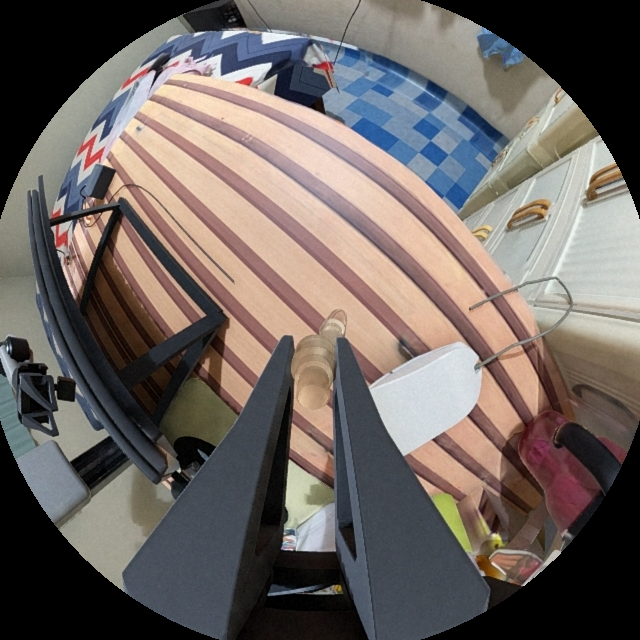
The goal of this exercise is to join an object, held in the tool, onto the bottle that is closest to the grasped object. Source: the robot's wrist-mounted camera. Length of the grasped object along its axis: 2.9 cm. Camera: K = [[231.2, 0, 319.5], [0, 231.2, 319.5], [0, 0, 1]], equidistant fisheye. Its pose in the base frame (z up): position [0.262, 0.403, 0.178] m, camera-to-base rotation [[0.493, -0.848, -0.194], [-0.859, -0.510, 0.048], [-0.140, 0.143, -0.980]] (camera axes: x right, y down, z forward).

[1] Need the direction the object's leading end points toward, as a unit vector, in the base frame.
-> [-0.01, 0.16, -0.99]
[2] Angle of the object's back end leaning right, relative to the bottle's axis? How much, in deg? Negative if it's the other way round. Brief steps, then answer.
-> Leading end at (315, 353)
20 mm back along its center line: (313, 380)
If it were straight, that would be at (303, 375)
The difference has a component of 10.3 px right
At about 3.73 px/mm, that's 10.3 / 3.73 = 2.8 mm
Its back end leans asin(2.8 / 20) = 8° that way, so its leading end points left
Answer: +8
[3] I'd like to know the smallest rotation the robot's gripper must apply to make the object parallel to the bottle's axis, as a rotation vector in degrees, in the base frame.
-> [-9, 0, 0]
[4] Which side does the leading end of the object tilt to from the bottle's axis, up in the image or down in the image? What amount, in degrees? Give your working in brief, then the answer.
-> Leading end at (315, 353)
20 mm back along its center line: (313, 380)
If it were straight, that would be at (303, 375)
The difference has a component of 4.9 px down in the image
At about 3.47 px/mm, that's 4.9 / 3.47 = 1.4 mm
Its back end leans asin(1.4 / 20) = 4° that way, so its leading end points up in the image
Answer: up, 4 degrees
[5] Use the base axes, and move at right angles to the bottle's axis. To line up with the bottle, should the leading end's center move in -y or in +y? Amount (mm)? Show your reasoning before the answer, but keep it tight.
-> Move right ≈ 2.2 mm, along [0.50, -0.87, 0.00]
Move down in the image ≈ 1.1 mm, along [-0.87, -0.50, 0.00]
y: 2.2 × -0.87 + 1.1 × -0.5 = -2.5 mm
Answer: -y, 2.5 mm
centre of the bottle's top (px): (330, 336)
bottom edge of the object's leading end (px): (315, 372)
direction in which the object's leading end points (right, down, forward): [0.00, -0.21, 0.98]
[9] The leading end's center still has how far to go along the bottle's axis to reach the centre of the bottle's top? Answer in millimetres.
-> Unclear when looking along the axis: probably 26 to 38 mm. A look from the side would help.
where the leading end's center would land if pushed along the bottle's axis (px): (326, 334)
